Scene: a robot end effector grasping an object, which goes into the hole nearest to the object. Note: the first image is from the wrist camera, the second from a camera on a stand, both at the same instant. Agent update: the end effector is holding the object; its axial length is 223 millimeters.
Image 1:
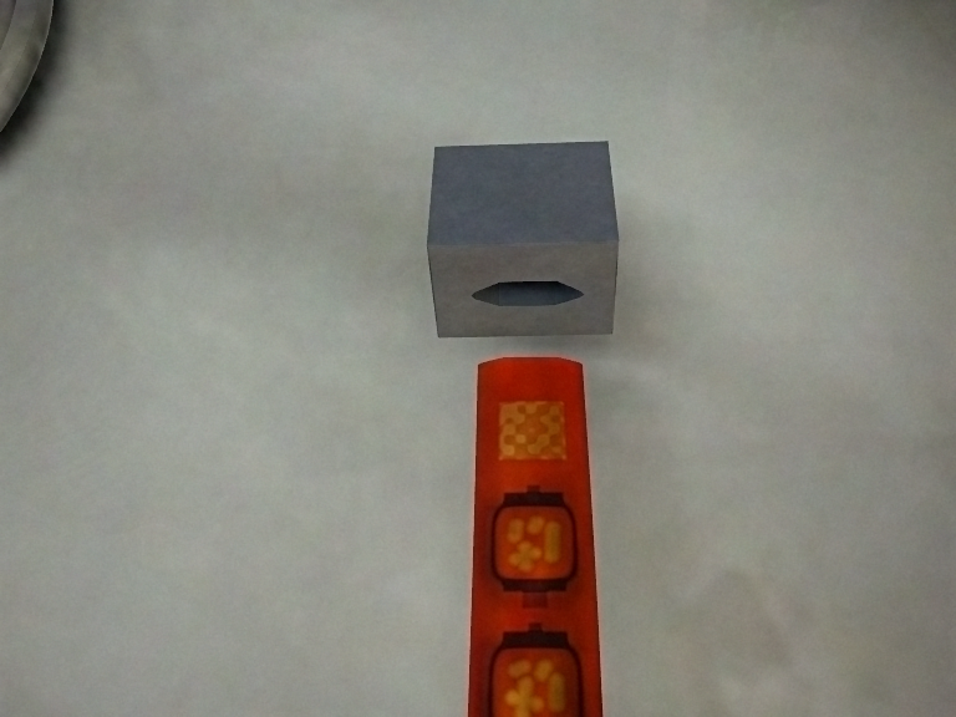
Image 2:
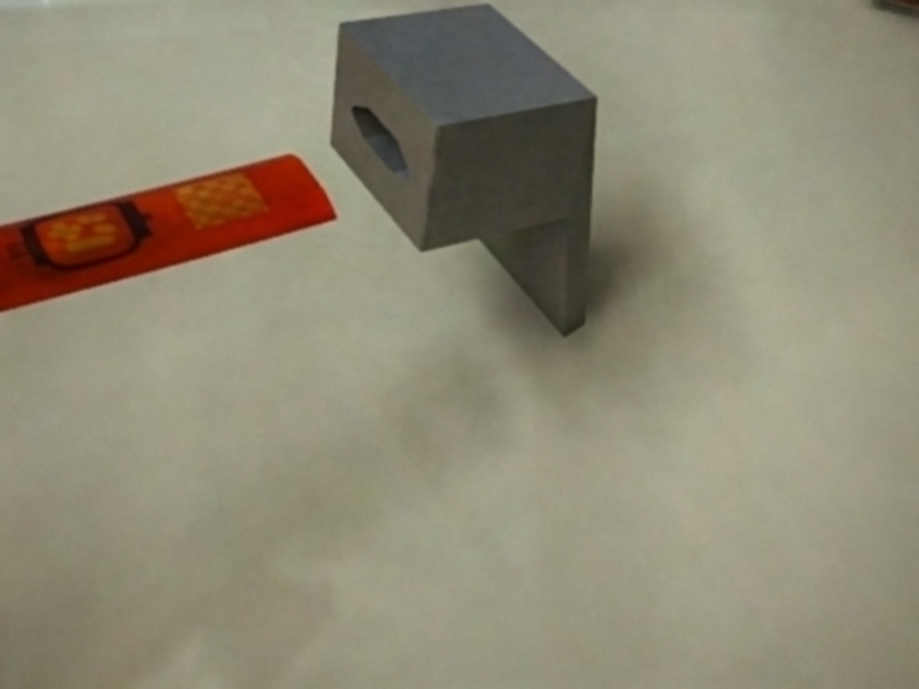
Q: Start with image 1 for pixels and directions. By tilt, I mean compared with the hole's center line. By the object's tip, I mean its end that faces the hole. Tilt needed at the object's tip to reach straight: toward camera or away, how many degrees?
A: Away, 4°
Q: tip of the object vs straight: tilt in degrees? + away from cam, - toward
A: -4°
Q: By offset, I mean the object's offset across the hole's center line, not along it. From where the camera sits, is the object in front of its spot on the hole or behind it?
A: behind
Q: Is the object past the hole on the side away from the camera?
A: Yes
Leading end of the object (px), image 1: (530, 362)
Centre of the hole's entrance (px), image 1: (527, 293)
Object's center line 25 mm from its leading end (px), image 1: (531, 463)
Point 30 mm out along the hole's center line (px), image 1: (529, 401)
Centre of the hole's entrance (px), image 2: (380, 139)
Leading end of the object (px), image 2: (313, 183)
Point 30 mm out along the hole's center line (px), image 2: (231, 167)
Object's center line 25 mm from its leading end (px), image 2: (187, 216)
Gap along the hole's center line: 13.6 mm
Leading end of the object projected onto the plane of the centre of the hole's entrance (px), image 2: (377, 171)
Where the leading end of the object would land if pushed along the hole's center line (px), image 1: (529, 316)
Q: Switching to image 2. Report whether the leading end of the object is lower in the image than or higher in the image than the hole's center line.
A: Lower
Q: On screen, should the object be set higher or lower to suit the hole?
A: higher
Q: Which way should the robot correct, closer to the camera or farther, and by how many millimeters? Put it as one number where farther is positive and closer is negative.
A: -4.0 mm
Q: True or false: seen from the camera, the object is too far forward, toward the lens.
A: False
